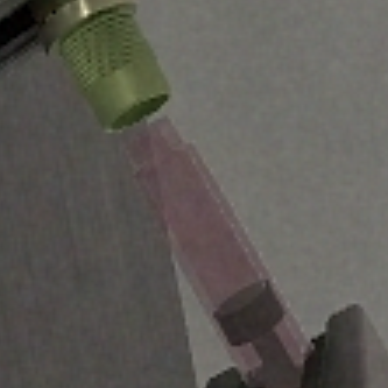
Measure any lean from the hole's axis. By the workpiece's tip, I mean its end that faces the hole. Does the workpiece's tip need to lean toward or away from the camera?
It needs to lean away from the camera.

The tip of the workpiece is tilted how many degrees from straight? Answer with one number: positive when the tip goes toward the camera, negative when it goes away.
+21°

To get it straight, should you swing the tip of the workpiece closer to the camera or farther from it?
farther

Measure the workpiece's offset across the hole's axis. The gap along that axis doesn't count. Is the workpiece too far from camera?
No
